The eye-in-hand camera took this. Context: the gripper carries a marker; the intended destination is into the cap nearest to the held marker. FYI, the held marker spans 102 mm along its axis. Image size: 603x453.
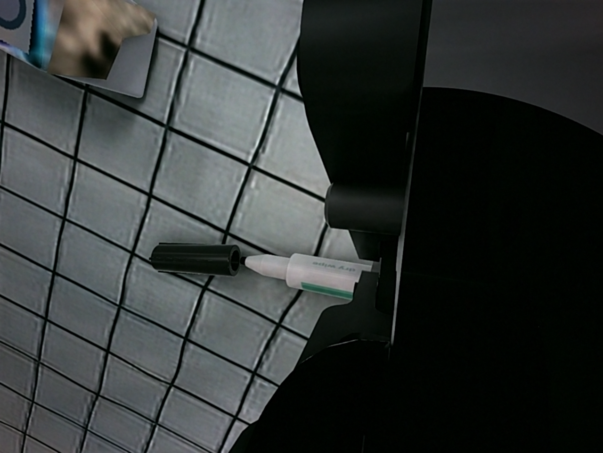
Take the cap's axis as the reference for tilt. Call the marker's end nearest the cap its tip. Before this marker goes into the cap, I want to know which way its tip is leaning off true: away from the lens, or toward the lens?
Away from the lens

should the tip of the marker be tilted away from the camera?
no

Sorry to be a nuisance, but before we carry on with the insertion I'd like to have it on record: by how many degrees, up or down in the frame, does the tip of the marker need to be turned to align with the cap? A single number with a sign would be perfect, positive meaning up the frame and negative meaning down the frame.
-7°

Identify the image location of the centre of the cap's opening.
[235, 260]

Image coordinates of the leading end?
[242, 260]

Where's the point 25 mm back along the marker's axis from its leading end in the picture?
[288, 269]

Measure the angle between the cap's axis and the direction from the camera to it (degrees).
67

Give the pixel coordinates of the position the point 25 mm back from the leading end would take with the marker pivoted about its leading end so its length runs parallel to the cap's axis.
[291, 262]

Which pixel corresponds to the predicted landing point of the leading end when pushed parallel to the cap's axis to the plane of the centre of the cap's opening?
[235, 260]
